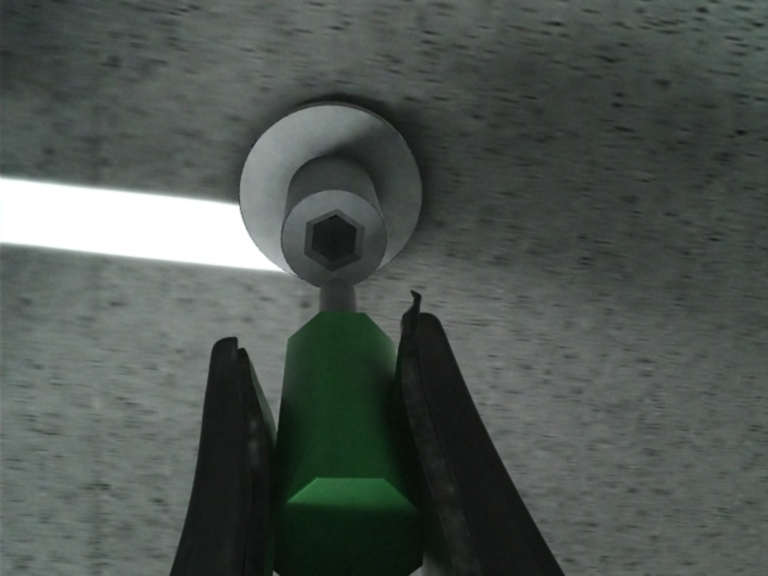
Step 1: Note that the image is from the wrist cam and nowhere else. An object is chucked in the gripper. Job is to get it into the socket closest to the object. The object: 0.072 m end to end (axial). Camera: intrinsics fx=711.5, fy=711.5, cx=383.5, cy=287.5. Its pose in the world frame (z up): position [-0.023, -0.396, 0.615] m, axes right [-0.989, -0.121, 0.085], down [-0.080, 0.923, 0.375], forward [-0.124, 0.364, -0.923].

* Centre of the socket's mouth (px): [334, 240]
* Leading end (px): [337, 282]
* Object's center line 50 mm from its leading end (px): [342, 423]
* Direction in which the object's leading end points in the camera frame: [-0.08, -0.37, 0.93]
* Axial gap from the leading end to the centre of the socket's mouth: 11.0 mm
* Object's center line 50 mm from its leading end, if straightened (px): [346, 424]
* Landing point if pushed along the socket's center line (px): [335, 263]
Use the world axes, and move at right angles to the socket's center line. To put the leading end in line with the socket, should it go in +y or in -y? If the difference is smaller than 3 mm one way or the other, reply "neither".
-y
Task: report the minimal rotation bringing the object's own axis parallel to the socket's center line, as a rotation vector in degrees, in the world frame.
[0, -1, 0]
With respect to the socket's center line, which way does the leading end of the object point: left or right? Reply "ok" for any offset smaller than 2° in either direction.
ok
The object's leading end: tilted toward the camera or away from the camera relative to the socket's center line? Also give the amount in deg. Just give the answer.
0°
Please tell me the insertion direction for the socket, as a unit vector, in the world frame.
[0.00, 0.00, -1.00]
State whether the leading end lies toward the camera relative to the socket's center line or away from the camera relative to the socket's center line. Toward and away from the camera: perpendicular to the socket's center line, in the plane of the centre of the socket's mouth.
Away
